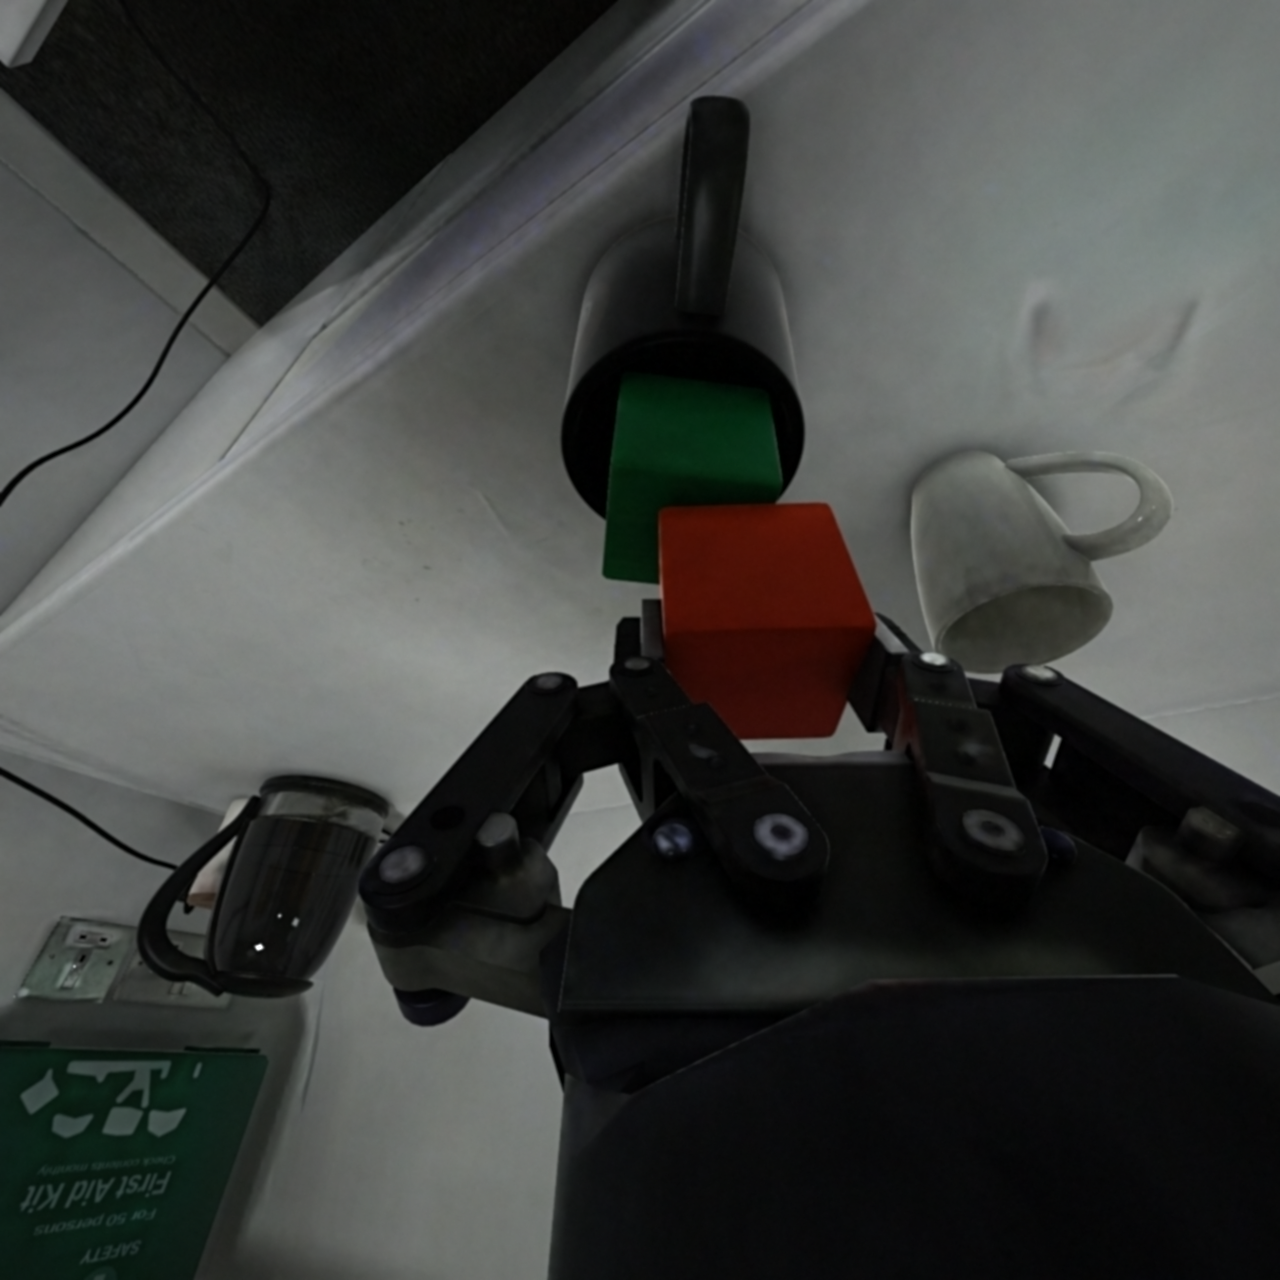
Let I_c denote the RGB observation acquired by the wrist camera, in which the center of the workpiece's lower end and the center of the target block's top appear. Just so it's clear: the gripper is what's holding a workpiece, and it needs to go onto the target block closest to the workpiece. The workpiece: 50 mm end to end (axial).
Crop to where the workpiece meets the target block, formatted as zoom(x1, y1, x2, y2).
zoom(520, 250, 1080, 810)
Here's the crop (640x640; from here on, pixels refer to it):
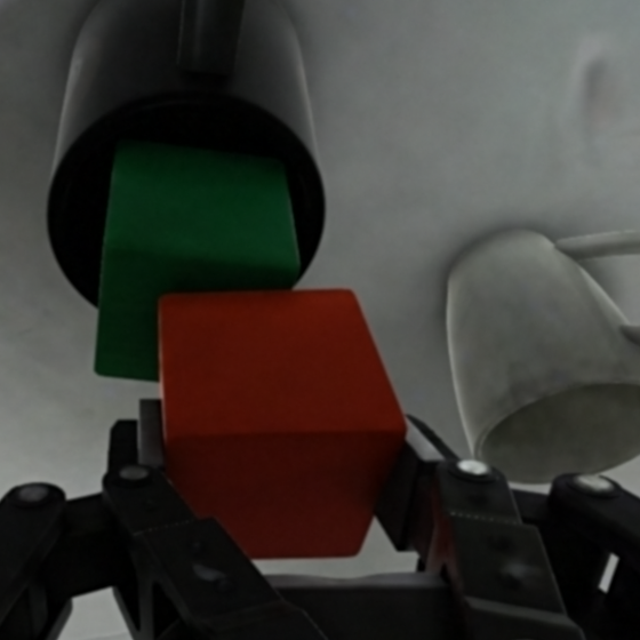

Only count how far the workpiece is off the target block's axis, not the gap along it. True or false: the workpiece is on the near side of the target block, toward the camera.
False

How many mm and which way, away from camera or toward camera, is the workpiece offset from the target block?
10.3 mm away from the camera.

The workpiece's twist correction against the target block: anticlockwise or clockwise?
The twist correction is clockwise.

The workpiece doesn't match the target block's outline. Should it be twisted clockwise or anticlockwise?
clockwise

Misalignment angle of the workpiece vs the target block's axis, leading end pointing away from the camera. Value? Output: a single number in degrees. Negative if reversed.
6

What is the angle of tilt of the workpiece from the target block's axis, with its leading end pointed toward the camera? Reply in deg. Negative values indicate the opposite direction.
-6

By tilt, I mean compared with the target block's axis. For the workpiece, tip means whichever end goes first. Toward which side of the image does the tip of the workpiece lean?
Left

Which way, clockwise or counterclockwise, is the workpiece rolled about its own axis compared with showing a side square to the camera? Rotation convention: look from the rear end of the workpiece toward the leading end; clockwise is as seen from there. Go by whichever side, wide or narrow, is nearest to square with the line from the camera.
Clockwise

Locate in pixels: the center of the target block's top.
(186, 328)

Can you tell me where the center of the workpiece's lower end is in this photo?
(247, 362)

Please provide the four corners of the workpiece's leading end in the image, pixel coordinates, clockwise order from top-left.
(158, 292), (354, 286), (320, 420), (160, 424)

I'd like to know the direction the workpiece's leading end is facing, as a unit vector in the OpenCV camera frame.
[0.00, -0.74, 0.67]

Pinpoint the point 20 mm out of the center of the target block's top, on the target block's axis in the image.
(186, 383)

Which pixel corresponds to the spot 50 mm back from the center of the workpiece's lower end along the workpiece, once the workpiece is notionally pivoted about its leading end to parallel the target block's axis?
(258, 518)

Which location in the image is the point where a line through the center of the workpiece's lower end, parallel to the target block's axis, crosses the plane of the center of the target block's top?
(246, 351)
